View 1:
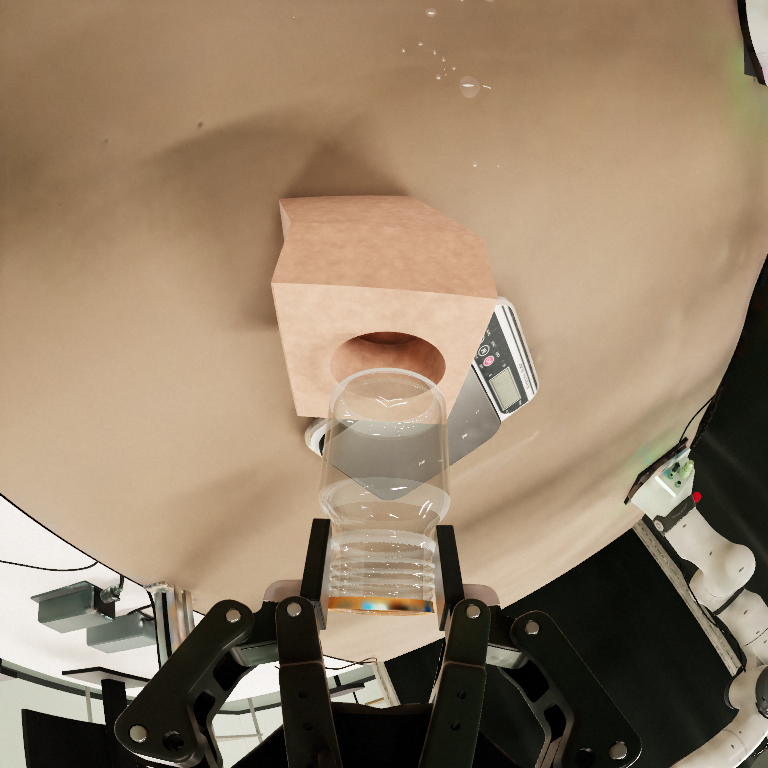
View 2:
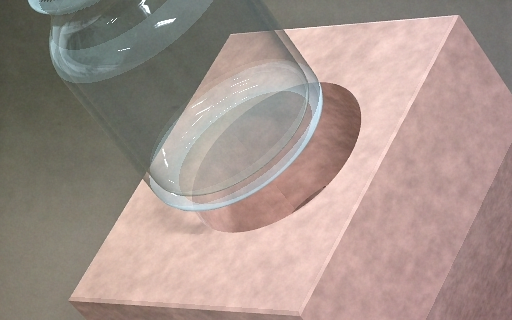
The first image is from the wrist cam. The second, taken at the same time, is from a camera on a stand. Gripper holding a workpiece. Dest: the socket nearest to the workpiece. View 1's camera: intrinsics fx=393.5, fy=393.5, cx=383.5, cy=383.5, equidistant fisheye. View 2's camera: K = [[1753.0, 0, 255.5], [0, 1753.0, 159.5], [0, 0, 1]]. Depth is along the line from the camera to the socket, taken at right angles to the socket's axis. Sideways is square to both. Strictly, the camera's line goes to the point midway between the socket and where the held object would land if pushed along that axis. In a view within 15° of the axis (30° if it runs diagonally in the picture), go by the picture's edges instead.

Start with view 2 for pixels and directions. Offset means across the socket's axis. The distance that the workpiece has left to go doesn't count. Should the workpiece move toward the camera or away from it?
away
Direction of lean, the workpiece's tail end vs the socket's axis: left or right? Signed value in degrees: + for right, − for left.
1
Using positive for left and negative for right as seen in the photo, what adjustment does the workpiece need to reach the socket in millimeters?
-5.1 mm
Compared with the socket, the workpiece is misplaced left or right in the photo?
Left
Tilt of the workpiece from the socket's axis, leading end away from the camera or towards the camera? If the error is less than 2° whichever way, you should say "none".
towards
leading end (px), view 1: (388, 398)
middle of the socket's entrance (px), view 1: (387, 369)
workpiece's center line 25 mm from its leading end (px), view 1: (386, 444)
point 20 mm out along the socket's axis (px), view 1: (386, 405)
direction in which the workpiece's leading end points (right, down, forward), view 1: [0.04, -0.80, 0.59]
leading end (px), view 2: (244, 146)
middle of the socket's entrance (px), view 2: (275, 155)
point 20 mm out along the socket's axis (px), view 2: (237, 108)
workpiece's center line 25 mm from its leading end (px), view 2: (196, 83)
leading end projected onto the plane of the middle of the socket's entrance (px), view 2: (267, 174)
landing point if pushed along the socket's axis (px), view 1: (388, 378)
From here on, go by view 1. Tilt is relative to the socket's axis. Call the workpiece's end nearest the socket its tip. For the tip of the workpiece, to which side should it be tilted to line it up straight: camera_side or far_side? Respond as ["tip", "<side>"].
["tip", "camera_side"]
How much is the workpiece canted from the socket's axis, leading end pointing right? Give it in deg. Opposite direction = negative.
1
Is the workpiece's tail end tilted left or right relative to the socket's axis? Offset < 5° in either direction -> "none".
none
